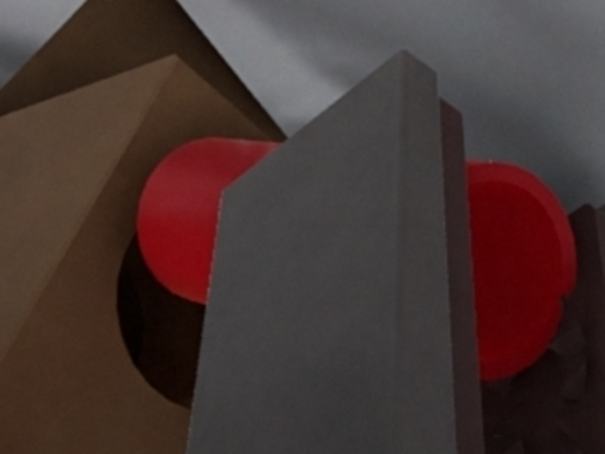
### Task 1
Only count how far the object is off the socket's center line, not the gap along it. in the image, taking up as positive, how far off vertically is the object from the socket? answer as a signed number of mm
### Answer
+8 mm
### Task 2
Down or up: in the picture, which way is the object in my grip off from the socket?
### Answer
up
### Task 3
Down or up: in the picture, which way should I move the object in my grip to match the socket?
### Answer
down
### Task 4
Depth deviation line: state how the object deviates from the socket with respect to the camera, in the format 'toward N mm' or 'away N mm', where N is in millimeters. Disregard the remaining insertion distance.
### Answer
toward 2 mm
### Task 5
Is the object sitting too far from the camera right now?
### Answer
No
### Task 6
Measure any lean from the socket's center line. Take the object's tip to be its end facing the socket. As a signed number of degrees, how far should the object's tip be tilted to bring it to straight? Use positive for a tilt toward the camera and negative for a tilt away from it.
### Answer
+9°
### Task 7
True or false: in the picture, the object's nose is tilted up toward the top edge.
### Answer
True
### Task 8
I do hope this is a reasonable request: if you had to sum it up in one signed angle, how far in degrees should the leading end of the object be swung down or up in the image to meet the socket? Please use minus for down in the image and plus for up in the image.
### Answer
-11°
